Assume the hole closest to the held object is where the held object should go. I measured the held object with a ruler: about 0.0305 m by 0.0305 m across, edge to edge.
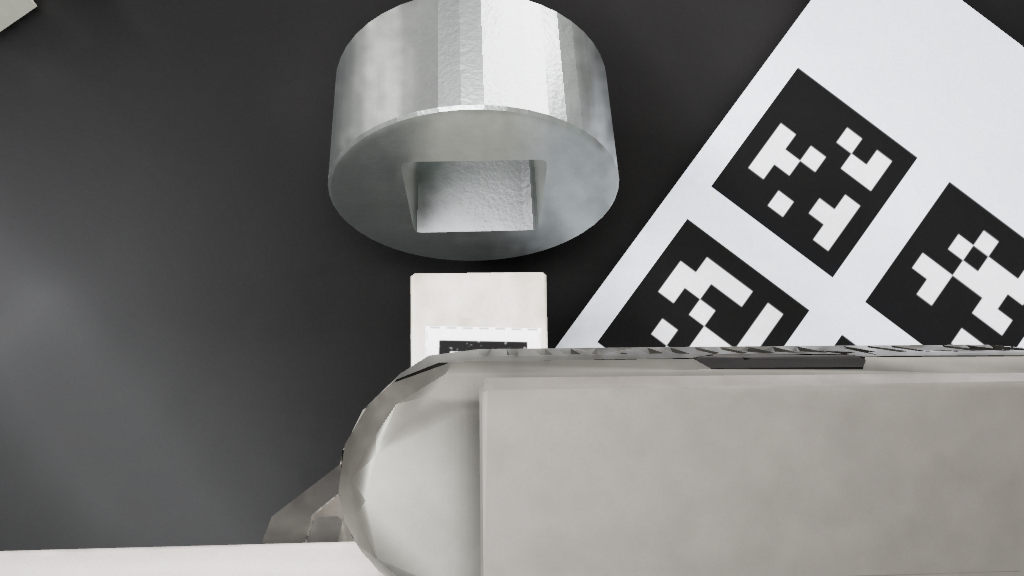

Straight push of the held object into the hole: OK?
No. Tilt the held object's back end 20.1° toward the camera, pivoting on its leading end. Shift the held object 5 mm toward the camera. Then slide it straight in.

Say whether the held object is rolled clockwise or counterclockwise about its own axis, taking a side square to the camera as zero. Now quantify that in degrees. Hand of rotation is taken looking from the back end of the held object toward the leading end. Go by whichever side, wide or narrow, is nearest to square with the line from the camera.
0.4° clockwise

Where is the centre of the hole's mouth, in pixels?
(475, 199)

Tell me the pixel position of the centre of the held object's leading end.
(478, 277)

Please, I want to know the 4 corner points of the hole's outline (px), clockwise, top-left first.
(399, 162), (548, 159), (538, 230), (414, 232)

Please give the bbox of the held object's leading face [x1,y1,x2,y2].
[410, 271, 546, 282]

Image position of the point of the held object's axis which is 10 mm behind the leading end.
(478, 319)

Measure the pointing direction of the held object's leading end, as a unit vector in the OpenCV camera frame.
[-0.01, -1.00, 0.06]

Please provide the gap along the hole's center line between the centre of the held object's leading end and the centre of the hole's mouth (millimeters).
19

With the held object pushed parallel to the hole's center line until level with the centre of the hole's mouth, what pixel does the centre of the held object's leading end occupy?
(476, 210)

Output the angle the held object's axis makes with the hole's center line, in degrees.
20.1
